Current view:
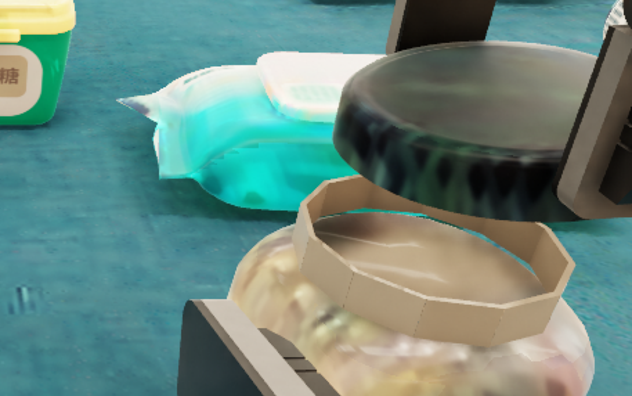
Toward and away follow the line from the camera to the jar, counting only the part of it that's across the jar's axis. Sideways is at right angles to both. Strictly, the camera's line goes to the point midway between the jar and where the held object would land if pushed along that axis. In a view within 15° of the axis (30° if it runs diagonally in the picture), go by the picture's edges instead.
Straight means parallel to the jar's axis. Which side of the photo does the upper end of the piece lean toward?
The left.
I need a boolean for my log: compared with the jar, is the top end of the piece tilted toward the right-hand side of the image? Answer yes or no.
no
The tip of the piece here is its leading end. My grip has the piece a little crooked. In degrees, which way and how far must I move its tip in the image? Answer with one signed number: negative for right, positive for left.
4°
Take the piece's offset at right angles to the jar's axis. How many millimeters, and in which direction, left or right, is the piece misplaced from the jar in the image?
5 mm, right
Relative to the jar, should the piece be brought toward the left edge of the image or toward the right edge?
It should be brought toward the left edge.
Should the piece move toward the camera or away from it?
toward
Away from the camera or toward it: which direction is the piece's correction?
Toward the camera.
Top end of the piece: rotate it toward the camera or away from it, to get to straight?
Away
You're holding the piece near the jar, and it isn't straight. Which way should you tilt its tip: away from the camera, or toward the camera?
toward
